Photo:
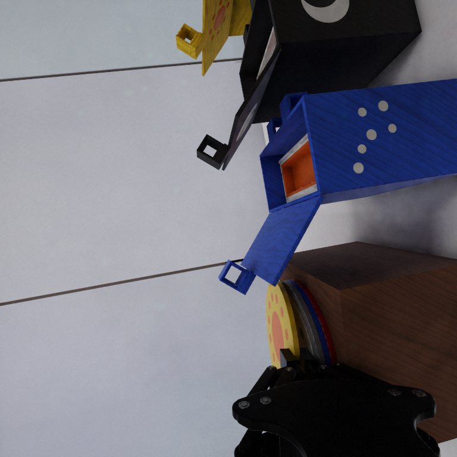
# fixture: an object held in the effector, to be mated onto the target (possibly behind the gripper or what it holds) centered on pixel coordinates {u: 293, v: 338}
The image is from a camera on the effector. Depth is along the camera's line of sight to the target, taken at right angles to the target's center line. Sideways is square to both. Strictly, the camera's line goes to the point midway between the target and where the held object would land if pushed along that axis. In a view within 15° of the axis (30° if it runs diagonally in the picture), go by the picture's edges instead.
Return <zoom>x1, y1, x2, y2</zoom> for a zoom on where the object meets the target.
<zoom>180, 227, 410, 457</zoom>
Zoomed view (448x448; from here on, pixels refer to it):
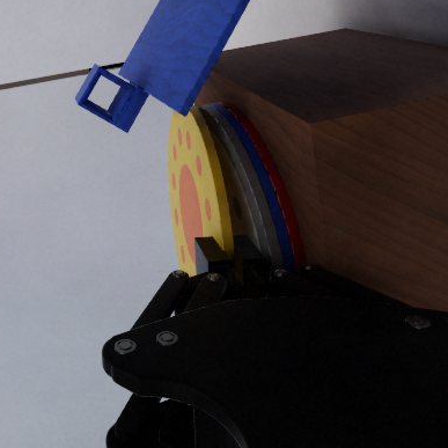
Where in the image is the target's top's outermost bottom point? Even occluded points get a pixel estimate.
(259, 348)
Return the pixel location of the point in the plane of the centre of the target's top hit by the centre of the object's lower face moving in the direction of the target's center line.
(216, 209)
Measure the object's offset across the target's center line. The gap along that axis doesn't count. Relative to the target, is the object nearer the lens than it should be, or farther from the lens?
Farther
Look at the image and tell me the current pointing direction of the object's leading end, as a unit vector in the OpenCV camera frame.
[1.00, -0.04, 0.06]
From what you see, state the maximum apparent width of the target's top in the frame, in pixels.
252 px
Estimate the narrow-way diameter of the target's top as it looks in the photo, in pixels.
62 px
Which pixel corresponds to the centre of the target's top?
(222, 217)
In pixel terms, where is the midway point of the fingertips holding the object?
(218, 257)
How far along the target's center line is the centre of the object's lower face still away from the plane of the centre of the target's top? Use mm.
7.5 mm
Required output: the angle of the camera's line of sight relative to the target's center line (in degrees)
75°
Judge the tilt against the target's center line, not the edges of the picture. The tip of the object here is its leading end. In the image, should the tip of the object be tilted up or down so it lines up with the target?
up
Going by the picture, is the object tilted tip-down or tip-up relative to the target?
tip-down
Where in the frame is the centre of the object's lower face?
(199, 213)
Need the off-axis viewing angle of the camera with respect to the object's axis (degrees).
77°
